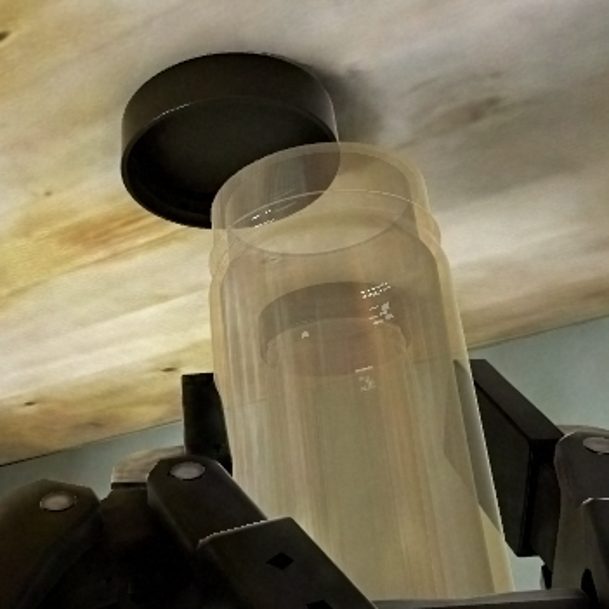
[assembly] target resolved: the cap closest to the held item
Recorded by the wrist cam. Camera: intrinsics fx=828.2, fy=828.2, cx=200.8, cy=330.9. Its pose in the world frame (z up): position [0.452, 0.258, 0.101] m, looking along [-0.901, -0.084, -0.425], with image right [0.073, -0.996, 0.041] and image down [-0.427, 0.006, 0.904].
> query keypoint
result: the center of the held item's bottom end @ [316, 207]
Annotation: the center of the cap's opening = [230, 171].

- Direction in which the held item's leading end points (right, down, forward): [-0.05, -0.91, 0.41]
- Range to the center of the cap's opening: 19.0 cm
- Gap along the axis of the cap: 15.3 mm
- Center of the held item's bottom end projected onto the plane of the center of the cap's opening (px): [309, 148]
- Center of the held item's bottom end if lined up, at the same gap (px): [234, 228]
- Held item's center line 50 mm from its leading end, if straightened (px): [344, 435]

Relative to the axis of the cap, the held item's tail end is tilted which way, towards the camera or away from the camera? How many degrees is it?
Away, 1 degree

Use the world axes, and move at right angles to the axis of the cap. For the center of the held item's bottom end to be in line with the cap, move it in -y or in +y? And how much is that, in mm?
+y, 16.6 mm

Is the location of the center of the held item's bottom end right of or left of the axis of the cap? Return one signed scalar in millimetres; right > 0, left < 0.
17.9

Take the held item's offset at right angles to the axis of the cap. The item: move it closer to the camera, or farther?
Farther

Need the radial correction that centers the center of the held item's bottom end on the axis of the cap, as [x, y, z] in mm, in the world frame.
[-8.6, 16.6, 0.0]

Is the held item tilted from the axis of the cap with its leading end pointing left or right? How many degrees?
Left, 1 degree

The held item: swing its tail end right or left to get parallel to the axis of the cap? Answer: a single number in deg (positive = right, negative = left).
-1

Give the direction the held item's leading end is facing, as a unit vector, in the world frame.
[0.01, 0.01, -1.00]

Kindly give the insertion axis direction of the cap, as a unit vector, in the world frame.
[0.00, 0.00, -1.00]
